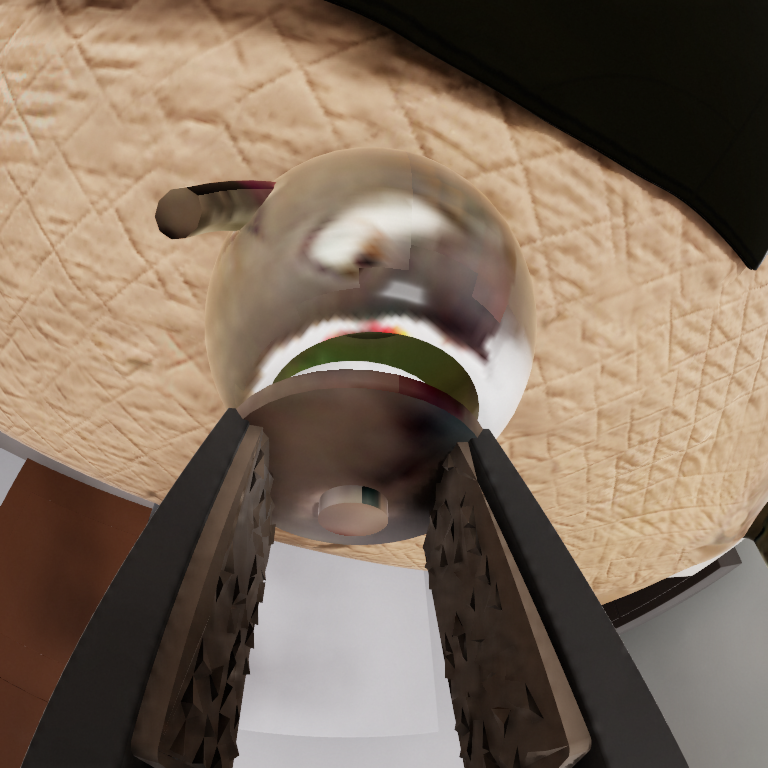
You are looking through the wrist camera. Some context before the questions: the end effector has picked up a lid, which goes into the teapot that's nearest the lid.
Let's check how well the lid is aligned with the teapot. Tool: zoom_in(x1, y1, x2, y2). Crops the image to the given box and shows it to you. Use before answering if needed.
zoom_in(190, 200, 580, 590)
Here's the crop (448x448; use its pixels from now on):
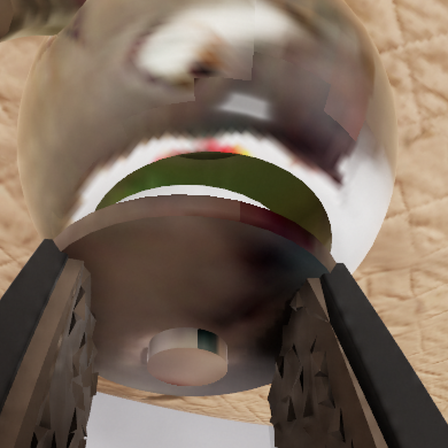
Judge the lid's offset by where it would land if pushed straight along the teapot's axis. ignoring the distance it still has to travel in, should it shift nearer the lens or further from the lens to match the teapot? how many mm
nearer the lens, 1.9 mm
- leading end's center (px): (190, 272)
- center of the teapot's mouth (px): (210, 257)
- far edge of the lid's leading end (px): (192, 333)
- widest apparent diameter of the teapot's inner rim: 245 px
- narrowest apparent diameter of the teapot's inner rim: 177 px
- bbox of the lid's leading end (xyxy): [82, 185, 300, 333]
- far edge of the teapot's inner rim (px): (208, 329)
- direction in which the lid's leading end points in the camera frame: [-0.02, -0.65, 0.76]
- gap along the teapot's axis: 1.6 mm
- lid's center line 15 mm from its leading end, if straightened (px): (189, 352)
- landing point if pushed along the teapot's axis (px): (190, 265)
